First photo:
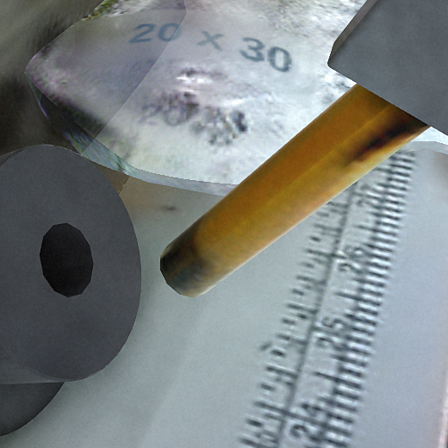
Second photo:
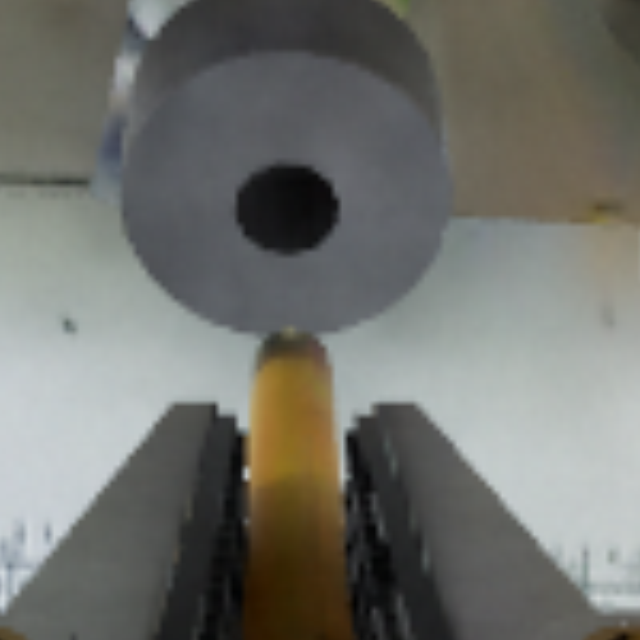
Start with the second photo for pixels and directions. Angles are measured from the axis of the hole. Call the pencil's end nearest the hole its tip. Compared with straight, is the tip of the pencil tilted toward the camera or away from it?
The tip is tilted 26° away from the camera.
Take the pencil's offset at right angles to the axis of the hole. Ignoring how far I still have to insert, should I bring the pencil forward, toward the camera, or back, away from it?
I should bring it forward.
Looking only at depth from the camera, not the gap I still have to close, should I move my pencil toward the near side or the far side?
Toward the near side.
